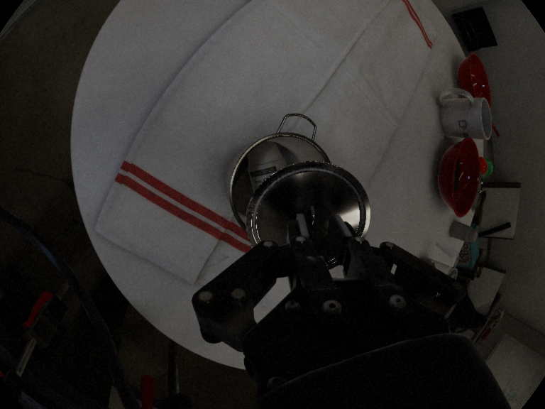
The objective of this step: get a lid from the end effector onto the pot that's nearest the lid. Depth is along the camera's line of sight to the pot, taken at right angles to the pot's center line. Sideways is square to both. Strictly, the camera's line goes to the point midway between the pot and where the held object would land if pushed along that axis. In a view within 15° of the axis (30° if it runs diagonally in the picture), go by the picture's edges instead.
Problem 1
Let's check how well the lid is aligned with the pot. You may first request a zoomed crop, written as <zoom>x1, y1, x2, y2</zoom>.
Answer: <zoom>140, 60, 430, 350</zoom>
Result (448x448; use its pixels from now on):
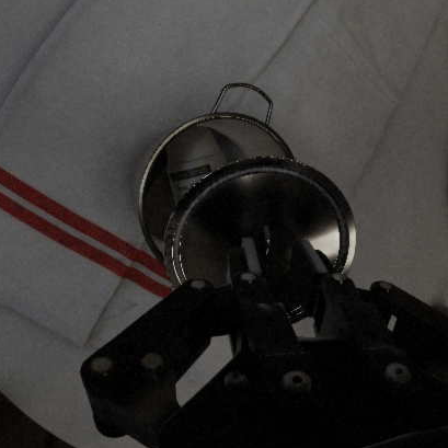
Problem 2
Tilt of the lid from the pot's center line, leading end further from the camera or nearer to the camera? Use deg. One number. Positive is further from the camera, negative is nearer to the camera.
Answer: 13
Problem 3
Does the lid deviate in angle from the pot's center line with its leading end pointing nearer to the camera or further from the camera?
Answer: further
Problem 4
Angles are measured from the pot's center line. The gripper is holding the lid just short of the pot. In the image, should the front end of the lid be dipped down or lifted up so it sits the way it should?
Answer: down
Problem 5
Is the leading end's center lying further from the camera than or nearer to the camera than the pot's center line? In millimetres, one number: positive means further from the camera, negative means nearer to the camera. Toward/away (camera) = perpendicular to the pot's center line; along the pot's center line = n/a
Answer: 21
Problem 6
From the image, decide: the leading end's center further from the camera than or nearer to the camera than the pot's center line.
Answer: further
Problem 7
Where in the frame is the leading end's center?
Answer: (262, 252)
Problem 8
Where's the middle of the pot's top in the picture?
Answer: (228, 202)
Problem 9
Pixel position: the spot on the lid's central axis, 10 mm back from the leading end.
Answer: (265, 261)
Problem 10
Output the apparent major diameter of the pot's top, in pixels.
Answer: 177
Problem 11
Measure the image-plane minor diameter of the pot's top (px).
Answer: 161
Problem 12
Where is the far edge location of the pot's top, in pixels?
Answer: (291, 238)
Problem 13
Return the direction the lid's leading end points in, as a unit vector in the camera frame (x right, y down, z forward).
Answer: [0.02, -0.38, 0.92]
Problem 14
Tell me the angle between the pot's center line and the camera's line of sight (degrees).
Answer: 25
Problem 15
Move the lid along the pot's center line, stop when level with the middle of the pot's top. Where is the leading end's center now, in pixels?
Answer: (245, 241)
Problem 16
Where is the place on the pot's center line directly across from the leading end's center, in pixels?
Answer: (244, 209)
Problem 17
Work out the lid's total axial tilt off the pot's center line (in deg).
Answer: 22
